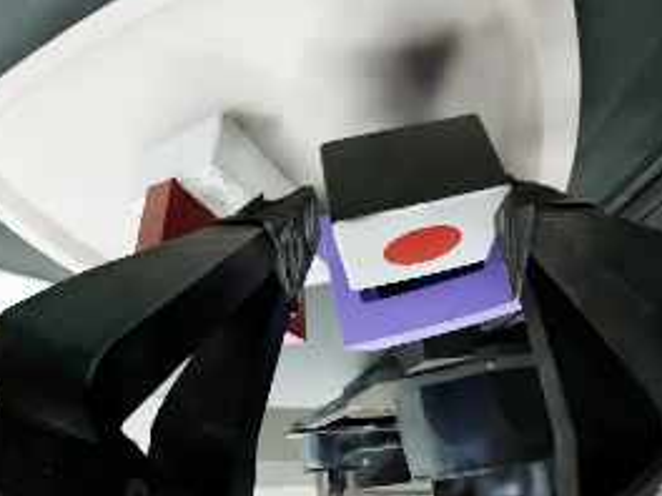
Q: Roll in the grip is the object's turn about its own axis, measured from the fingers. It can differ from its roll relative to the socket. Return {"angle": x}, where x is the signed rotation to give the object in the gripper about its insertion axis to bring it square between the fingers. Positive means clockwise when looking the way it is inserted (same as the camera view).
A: {"angle": 13}
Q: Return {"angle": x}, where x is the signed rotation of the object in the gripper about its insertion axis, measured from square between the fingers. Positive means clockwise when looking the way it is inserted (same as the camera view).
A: {"angle": -13}
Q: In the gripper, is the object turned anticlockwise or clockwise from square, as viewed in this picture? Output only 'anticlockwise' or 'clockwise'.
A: anticlockwise
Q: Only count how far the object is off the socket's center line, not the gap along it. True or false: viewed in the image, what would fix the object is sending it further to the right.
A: False
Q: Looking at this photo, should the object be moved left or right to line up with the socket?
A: It should be moved left.
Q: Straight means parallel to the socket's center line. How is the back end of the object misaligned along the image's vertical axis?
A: Tilted up
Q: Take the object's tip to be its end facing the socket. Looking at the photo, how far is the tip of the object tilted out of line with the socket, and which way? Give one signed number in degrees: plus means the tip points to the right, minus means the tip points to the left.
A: -11°
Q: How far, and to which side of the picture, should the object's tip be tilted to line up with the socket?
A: 11° to the right
